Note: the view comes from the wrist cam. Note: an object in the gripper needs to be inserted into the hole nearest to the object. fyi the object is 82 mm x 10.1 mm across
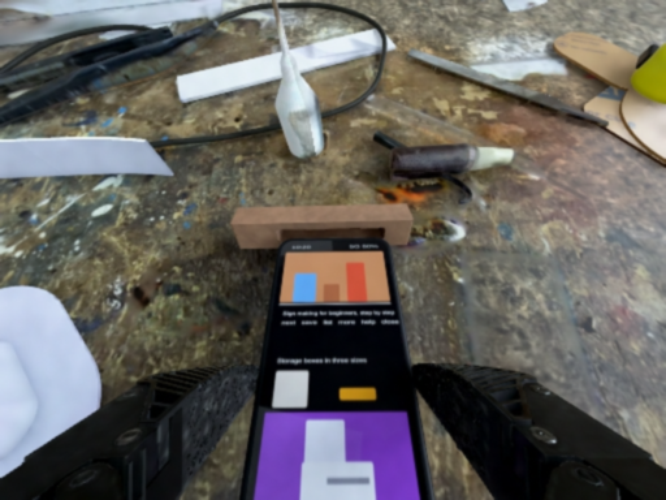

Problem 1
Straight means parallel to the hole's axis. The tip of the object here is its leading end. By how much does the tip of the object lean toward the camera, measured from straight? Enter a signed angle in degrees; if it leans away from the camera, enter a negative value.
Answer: 12.6°

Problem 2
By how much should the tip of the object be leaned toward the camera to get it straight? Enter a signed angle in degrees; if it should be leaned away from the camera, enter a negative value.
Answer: -12.6°

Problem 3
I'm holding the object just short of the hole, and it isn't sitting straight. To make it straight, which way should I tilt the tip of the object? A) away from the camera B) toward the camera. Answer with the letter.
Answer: A

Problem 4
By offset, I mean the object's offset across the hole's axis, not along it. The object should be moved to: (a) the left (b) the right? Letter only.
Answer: a
